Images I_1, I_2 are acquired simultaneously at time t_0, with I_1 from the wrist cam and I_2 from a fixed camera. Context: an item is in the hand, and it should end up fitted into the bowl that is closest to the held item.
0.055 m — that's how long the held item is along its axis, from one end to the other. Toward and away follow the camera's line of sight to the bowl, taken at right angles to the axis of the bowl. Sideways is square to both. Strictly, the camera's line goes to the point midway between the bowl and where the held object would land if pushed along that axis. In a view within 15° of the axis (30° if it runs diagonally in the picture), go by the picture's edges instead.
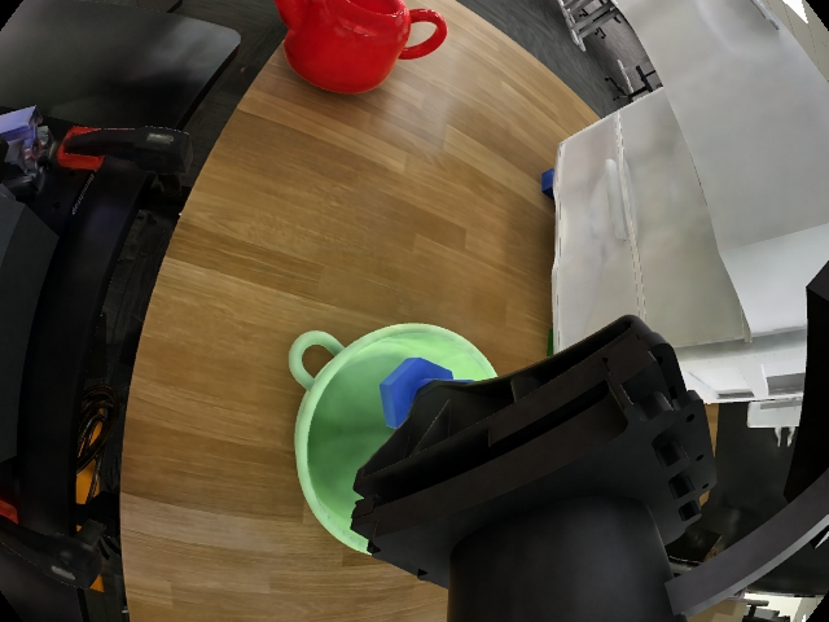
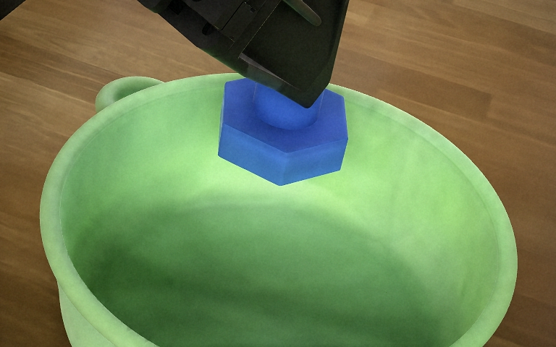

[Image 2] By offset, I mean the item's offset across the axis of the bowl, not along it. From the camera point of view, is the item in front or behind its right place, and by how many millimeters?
Behind, 32.3 mm
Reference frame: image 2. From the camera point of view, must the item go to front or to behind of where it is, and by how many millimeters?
To front, 32.3 mm
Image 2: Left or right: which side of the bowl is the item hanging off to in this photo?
left
